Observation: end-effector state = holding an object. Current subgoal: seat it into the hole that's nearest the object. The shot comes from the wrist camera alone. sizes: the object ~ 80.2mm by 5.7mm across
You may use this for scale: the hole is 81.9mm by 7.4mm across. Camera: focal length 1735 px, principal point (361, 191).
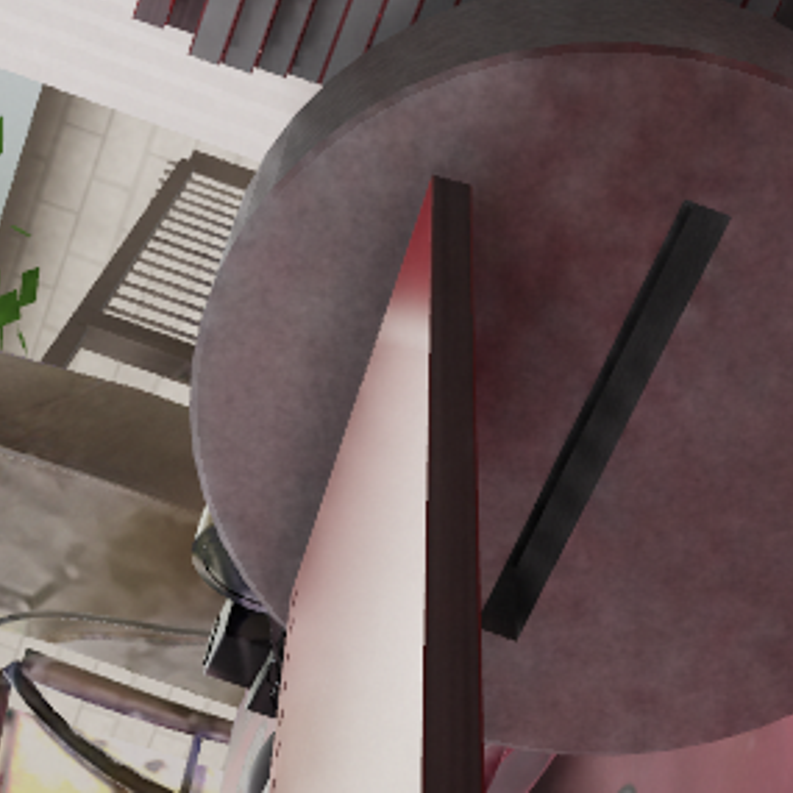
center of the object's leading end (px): (374, 403)
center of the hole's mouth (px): (595, 433)
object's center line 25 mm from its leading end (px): (367, 512)
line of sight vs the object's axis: 36°
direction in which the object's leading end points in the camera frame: [0.04, -0.49, 0.87]
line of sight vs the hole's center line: 31°
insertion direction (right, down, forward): [0.07, -0.39, 0.92]
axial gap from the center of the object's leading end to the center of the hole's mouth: 6 mm
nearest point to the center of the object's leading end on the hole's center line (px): (597, 455)
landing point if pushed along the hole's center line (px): (377, 383)
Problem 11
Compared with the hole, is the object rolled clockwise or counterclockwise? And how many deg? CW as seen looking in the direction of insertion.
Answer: 5° counterclockwise
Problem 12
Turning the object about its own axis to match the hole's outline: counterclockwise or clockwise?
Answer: clockwise
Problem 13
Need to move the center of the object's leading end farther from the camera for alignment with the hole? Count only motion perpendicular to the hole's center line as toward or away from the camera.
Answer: yes
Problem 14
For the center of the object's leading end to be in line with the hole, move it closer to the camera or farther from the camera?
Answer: farther
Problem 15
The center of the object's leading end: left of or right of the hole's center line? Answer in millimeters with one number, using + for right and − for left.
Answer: -33
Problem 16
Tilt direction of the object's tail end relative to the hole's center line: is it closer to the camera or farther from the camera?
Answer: farther
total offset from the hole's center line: 34 mm
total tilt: 6°
